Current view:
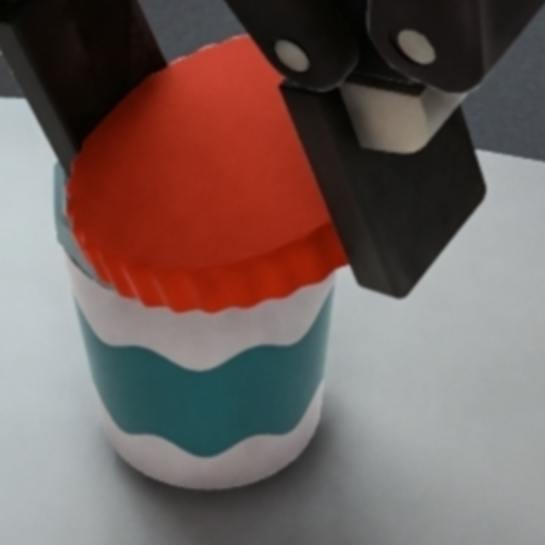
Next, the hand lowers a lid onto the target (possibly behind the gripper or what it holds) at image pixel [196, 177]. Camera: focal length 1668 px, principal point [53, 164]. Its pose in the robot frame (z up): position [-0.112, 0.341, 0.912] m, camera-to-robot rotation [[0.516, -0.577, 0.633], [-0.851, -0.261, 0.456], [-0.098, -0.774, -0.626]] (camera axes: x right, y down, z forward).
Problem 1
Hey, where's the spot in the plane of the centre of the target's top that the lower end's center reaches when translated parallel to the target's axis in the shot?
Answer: [253, 246]
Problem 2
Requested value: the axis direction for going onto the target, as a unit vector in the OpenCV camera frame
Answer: [0.10, 0.77, 0.63]
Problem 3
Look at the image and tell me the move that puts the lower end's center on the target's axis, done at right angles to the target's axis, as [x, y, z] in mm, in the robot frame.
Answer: [10.6, 14.8, 0.0]
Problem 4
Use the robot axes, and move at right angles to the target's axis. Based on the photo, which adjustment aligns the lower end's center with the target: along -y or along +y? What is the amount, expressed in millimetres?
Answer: +y, 14.8 mm
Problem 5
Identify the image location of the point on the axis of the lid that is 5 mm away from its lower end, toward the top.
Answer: [240, 156]
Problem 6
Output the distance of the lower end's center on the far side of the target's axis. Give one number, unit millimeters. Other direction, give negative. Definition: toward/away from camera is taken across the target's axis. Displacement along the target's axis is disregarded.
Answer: -16.4
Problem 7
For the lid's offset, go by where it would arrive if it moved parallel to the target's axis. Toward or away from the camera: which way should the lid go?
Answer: Away from the camera
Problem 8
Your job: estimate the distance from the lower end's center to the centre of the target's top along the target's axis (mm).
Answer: 12.3 mm
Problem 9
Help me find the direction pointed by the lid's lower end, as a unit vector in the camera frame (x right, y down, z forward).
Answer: [0.38, 0.73, 0.57]
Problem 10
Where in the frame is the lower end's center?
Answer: [251, 182]
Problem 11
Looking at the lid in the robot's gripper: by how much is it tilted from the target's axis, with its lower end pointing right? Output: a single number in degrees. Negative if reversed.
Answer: 17
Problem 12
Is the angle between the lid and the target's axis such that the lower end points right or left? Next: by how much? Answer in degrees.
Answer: right, 17 degrees
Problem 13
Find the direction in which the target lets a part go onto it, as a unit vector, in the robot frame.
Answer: [0.00, 0.00, -1.00]
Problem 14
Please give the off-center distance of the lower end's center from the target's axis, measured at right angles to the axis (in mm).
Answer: 18.2 mm
